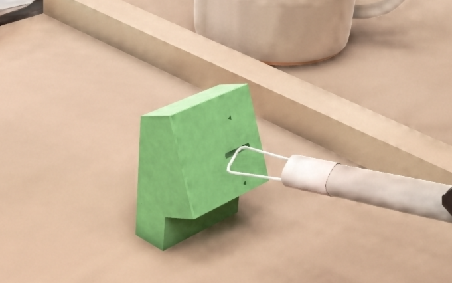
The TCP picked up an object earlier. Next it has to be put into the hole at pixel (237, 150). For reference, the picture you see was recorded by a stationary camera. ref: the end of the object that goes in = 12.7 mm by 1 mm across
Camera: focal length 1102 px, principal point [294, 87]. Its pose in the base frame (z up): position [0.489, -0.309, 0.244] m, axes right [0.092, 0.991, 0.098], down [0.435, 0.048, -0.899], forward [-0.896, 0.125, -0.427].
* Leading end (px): [232, 158]
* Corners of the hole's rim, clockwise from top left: [224, 153], [249, 142], [250, 147], [225, 159]
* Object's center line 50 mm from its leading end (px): [339, 180]
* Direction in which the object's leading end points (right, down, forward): [-0.79, -0.12, 0.61]
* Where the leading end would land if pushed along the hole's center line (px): [229, 158]
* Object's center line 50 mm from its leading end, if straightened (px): [333, 160]
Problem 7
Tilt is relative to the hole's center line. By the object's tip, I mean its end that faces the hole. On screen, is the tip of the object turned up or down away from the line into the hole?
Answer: up
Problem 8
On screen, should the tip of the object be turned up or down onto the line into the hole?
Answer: down
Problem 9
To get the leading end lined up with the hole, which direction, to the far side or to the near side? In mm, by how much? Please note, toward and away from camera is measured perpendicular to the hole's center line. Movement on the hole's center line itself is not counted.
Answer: Far side, 4.2 mm
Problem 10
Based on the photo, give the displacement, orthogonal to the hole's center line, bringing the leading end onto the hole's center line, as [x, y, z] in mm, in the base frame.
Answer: [-3.9, 3.1, 1.3]
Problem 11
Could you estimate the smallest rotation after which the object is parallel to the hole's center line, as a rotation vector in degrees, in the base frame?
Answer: [7, -6, -2]
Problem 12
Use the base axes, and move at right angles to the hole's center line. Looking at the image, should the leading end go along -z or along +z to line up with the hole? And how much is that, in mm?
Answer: +z, 1.3 mm
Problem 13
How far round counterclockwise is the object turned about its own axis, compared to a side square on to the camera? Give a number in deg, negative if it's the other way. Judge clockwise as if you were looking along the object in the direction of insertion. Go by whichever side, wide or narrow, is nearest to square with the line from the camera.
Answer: -28
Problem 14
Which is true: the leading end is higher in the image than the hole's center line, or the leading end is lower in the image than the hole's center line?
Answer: Lower
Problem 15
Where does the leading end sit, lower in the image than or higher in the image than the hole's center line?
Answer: Lower
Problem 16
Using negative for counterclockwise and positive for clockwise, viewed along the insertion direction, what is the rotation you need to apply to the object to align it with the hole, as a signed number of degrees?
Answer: +36°
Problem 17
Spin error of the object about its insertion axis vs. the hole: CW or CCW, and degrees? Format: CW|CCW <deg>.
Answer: CCW 36
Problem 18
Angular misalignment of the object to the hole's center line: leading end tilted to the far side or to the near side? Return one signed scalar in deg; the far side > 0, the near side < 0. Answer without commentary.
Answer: -5
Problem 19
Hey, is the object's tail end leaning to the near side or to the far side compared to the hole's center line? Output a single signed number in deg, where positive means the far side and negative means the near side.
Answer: +5
